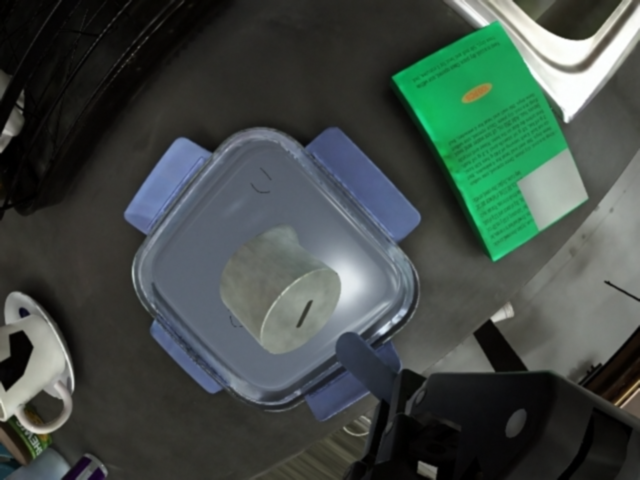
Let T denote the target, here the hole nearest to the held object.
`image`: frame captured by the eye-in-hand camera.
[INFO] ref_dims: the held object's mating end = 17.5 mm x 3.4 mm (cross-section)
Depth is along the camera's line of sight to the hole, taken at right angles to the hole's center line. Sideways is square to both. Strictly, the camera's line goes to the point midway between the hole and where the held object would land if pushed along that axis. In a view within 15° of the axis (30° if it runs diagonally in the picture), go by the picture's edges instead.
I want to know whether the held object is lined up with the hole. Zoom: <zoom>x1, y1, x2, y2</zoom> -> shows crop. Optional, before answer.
<zoom>290, 280, 420, 410</zoom>
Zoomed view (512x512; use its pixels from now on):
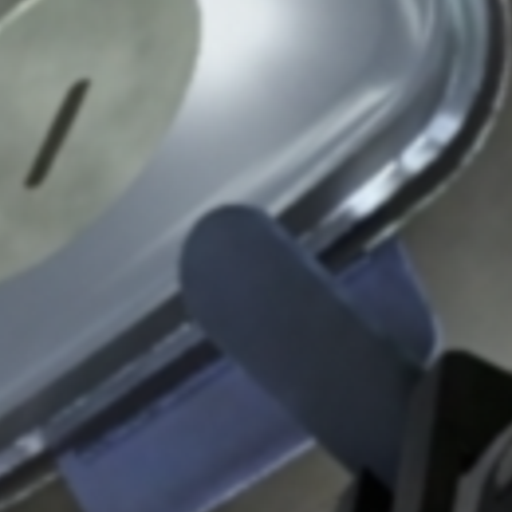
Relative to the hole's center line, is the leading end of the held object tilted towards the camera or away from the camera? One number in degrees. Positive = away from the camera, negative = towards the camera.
+5
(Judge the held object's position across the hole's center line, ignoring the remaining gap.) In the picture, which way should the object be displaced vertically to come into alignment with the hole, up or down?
Down
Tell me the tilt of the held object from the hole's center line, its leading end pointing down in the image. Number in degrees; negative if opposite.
-3
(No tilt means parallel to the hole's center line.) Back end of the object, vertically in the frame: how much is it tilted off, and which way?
3°, down
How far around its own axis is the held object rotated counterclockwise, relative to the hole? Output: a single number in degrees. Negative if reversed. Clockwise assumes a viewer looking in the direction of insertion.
-1
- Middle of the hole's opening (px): (56, 134)
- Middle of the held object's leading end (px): (193, 232)
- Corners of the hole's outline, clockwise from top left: (73, 80), (93, 78), (41, 185), (21, 189)
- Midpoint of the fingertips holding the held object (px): (475, 465)
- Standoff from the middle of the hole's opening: 25.2 mm
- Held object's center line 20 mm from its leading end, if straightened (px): (311, 331)
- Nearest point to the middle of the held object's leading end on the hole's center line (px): (187, 249)
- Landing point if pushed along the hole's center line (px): (60, 117)
